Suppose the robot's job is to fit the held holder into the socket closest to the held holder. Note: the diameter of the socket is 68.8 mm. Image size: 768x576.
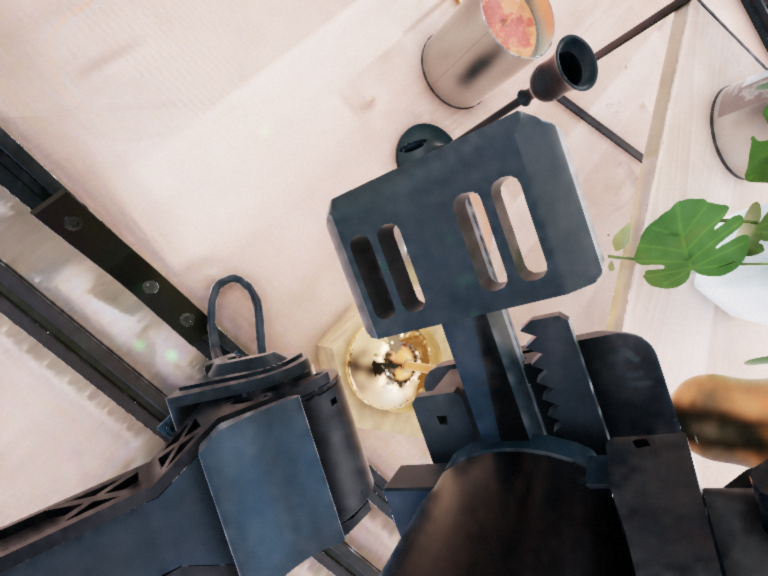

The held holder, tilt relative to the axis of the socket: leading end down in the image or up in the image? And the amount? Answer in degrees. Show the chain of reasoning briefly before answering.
Leading end at [388, 362]
50 mm back along its center line: [421, 367]
If it were straight, that would be at [422, 369]
The difference has a component of 1.3 px up in the image
At about 1.6 px/mm, that's 1.3 / 1.6 = 0.8 mm
Its tail end leans asin(0.8 / 50) = 1° that way, so its leading end points down in the image
Answer: Down, 1°
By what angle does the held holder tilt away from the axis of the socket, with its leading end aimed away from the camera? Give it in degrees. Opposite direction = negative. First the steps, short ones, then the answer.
If it were straight, the held holder would be seen about 26° from end-on
It's seen about 25° from end-on
Its tail end leans 26 - 25 = 1° towards the camera, so its leading end points away from the camera
Answer: 1
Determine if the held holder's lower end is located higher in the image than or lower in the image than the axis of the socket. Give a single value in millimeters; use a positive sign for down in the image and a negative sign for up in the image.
-0.2
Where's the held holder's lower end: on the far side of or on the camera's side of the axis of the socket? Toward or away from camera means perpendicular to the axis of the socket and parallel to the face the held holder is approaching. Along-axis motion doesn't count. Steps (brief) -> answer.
Leading end at [388, 362], socket at [403, 365]
Gap along the axis ≈ 0.8 mm
Pushed straight in, it lands at [388, 362]
Its miss has a component of 15.7 px towards the camera
Scale that way ≈ 1.2 px/mm
Offset = 15.7 / 1.2 = 13.1 mm
Answer: Camera's side
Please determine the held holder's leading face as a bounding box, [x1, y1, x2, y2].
[345, 316, 428, 409]
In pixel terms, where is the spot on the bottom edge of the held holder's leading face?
[379, 408]
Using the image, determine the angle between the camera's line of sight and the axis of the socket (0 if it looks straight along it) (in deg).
28°
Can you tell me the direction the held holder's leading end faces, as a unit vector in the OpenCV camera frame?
[-0.41, 0.08, 0.91]
